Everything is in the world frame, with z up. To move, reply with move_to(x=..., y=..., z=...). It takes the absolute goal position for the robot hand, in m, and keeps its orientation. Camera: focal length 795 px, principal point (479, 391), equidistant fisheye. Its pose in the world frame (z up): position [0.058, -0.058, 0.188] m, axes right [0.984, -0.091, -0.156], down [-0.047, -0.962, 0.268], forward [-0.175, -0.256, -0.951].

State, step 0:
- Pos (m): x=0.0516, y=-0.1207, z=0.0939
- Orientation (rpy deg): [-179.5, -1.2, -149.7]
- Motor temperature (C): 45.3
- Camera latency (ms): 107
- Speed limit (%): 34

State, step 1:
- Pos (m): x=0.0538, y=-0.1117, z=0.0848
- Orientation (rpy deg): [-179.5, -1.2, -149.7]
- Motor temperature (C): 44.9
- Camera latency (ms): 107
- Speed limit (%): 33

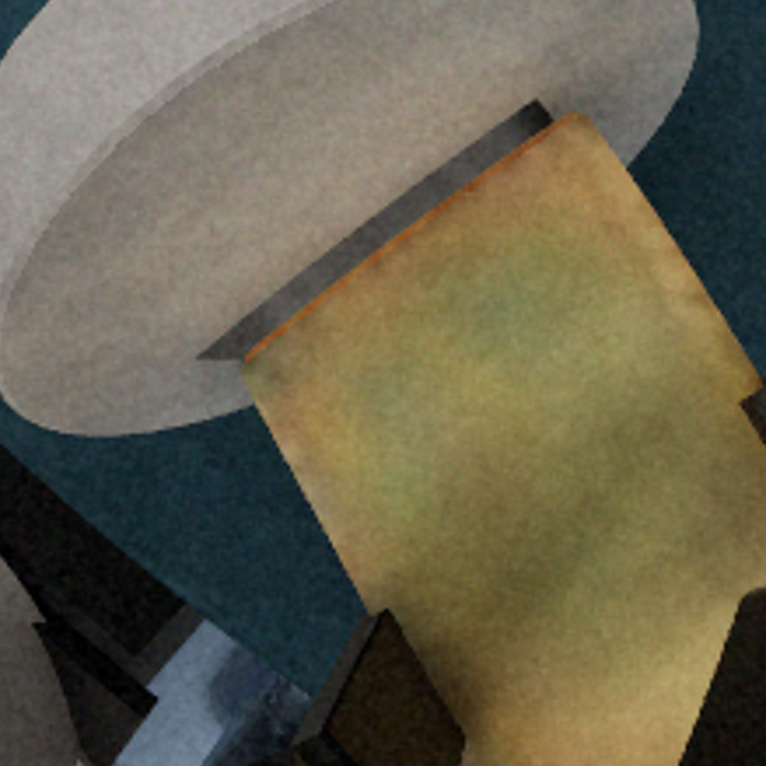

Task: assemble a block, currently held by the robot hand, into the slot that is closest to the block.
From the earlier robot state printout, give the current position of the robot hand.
x=0.0538, y=-0.1117, z=0.0848
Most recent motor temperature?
44.9 C
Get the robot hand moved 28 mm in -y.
move_to(x=0.0538, y=-0.1397, z=0.0848)
